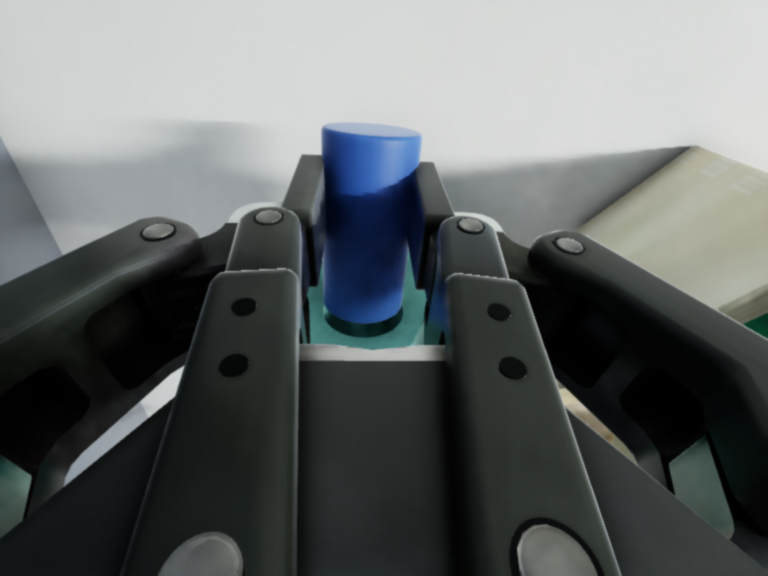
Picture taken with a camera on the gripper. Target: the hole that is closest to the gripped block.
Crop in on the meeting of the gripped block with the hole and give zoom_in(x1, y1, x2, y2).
zoom_in(190, 110, 490, 410)
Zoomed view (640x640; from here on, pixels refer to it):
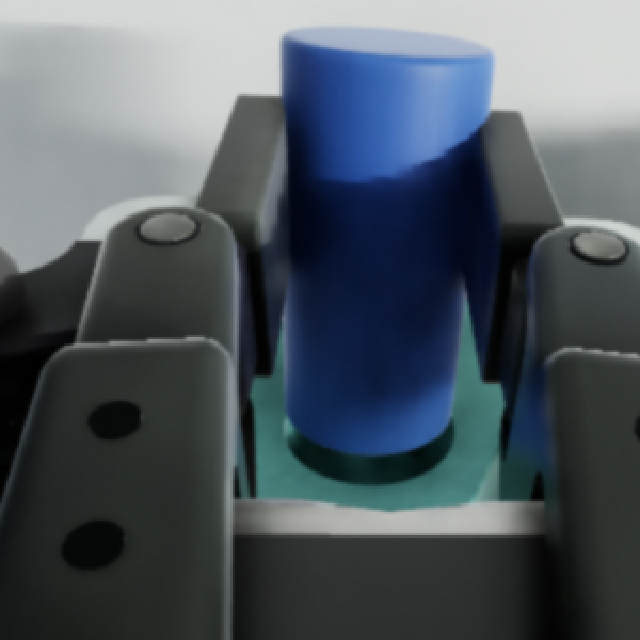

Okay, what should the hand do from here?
Swing the gripped block's back end 5° nearer to the camera, pivoting on its leading end. Then slide it straight in.
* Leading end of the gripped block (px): (368, 407)
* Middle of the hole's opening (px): (369, 426)
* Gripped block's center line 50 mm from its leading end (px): (385, 116)
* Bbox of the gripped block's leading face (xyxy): [284, 366, 450, 458]
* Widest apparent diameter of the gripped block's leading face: 166 px
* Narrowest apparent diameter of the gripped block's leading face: 92 px
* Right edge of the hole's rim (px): (454, 428)
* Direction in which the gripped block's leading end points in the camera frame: [-0.08, 0.85, 0.51]
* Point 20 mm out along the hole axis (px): (373, 331)
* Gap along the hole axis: 4 mm
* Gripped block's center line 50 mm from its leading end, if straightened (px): (378, 123)
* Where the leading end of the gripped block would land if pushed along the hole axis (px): (367, 425)
